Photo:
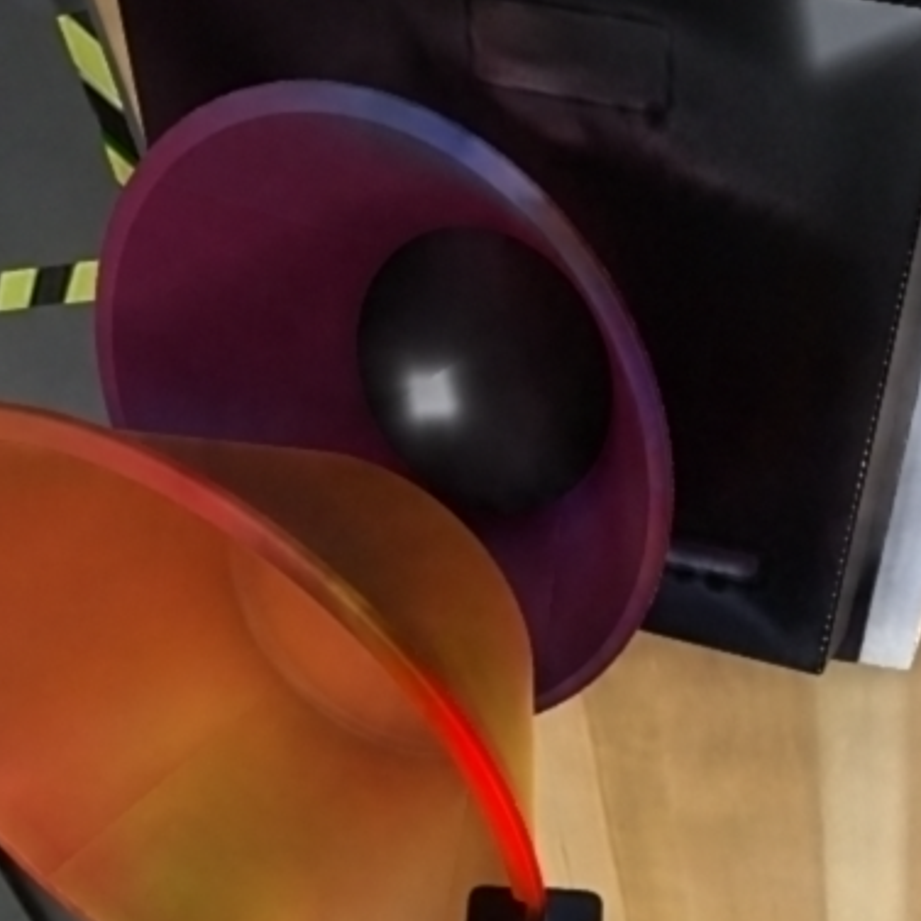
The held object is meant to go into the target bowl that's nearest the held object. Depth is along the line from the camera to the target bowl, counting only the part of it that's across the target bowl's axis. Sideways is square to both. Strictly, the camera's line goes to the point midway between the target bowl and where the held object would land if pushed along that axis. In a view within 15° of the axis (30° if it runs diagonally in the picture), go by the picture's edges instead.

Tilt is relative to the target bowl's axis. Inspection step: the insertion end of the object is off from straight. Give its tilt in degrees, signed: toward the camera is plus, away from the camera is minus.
5°
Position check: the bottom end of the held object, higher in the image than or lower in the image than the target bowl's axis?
lower
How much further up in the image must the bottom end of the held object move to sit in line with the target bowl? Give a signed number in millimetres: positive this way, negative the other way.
21.7
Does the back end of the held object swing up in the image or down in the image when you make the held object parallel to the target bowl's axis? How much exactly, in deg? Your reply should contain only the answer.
0°
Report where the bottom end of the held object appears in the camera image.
(380, 615)
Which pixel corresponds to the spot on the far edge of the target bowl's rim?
(227, 601)
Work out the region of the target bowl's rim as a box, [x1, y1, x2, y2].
[112, 119, 644, 709]
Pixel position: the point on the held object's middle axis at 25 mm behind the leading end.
(303, 693)
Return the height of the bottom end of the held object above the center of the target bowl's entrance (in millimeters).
22.7
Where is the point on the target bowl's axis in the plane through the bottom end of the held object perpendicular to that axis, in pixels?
(304, 513)
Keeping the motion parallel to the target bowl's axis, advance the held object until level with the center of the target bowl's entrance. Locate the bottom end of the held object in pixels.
(435, 559)
